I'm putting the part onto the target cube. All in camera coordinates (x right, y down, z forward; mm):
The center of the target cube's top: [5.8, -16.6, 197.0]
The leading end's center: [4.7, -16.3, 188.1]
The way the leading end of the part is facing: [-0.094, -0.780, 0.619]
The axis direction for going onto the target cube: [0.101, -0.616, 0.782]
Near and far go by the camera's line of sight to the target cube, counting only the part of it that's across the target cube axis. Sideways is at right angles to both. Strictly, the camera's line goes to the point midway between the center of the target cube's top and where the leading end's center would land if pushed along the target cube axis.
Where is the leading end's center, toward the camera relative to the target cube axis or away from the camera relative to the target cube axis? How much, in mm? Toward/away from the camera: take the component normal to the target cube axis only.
Toward, 5.2 mm
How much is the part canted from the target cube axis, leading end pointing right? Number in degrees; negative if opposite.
-12
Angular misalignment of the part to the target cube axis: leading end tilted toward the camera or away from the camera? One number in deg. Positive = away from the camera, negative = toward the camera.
-12
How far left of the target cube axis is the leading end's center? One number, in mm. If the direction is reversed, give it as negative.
0.9
